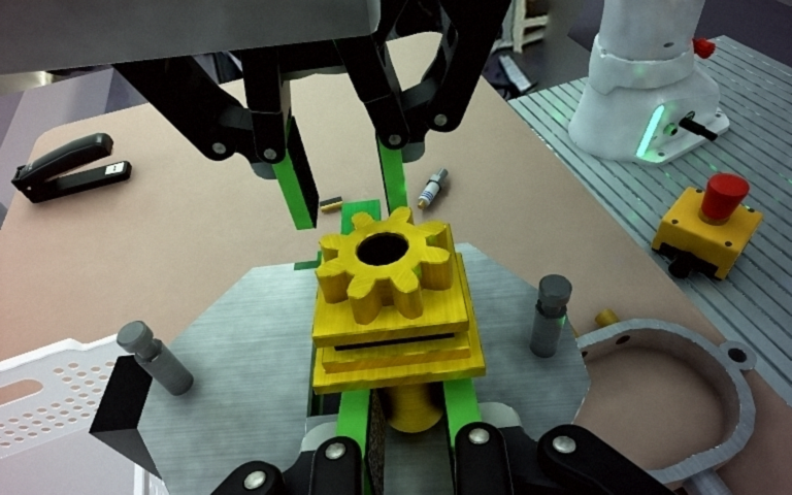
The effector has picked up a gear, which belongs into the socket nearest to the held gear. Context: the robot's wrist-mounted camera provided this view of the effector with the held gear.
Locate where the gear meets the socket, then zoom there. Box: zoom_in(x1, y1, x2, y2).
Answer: zoom_in(260, 85, 670, 495)
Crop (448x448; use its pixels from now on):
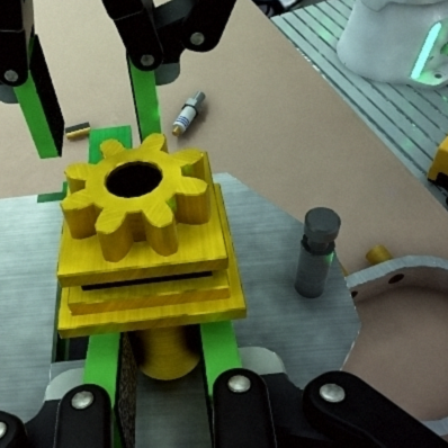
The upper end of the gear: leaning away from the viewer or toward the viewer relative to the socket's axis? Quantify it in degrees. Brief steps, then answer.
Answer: If it were straight, the gear would be seen about 25° from end-on
It's seen about 32° from end-on
Its upper end leans 32 - 25 = 7° away from the viewer, so its lower end points toward the viewer
=> 7 deg away
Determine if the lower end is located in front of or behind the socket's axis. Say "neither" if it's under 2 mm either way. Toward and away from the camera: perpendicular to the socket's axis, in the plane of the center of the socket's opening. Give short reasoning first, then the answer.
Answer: Lower end at (167, 346), socket at (107, 306)
Gap along the axis ≈ 9.4 mm
Pushed straight in, it lands at (170, 359)
Its miss has a component of 69.8 px toward the viewer
Scale that way ≈ 2.78 px/mm
Offset = 69.8 / 2.78 = 25.1 mm
=> In front
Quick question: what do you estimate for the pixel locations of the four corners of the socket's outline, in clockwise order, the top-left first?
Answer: (59, 267), (156, 256), (162, 351), (51, 362)
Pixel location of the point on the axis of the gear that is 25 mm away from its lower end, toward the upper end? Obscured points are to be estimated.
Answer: (157, 296)
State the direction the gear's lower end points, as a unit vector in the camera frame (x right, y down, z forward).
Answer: [0.13, 0.76, 0.64]
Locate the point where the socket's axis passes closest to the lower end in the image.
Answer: (102, 292)
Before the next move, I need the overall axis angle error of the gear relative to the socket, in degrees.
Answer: 7
